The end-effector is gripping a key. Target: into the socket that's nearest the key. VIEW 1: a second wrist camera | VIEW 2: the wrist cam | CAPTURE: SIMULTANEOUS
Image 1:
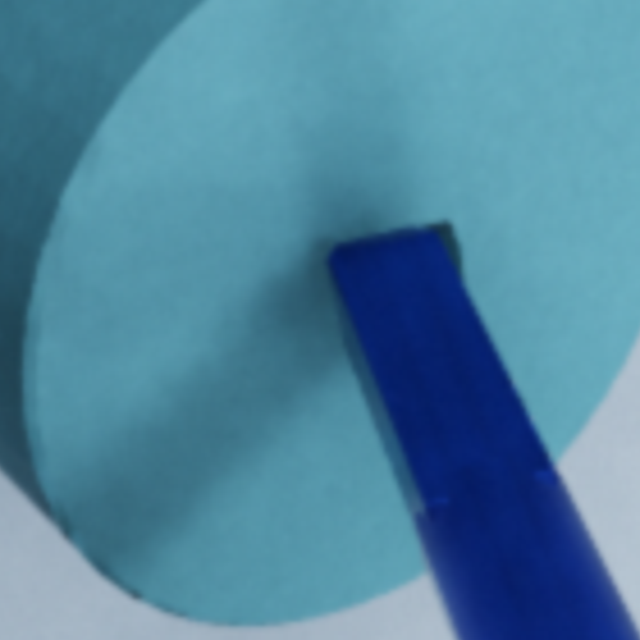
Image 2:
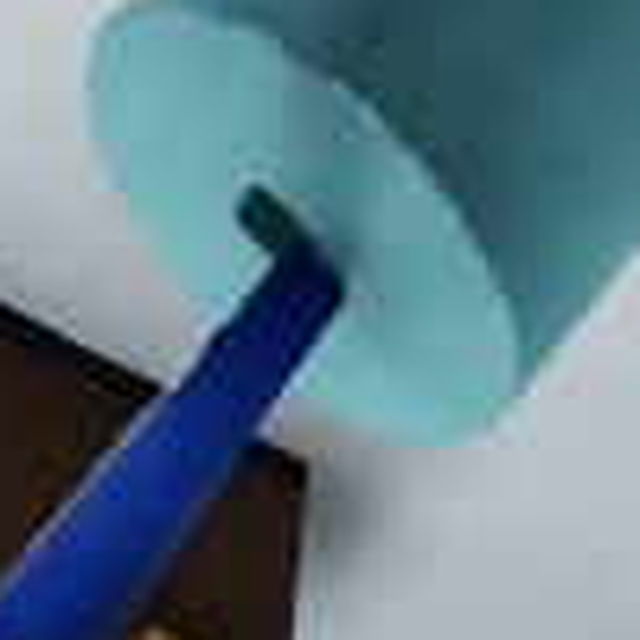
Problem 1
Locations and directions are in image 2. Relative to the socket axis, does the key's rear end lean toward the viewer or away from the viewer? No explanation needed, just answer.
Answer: Toward
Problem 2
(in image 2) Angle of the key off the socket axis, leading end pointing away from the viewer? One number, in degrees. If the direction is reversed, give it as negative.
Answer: 22.9
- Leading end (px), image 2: (311, 276)
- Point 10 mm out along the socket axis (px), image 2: (218, 291)
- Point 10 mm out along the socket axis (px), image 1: (488, 362)
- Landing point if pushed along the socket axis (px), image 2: (324, 262)
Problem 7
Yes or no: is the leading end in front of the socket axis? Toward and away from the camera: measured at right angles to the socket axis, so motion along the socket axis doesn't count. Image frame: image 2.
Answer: Yes
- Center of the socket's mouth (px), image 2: (277, 232)
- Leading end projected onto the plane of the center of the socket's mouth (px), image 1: (361, 254)
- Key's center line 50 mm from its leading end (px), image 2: (67, 595)
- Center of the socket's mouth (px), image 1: (404, 300)
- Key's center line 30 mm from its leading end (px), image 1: (499, 537)
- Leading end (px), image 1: (381, 269)
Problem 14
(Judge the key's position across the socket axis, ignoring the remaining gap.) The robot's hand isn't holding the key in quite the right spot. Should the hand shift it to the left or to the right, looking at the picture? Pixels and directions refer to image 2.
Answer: It should shift it to the left.
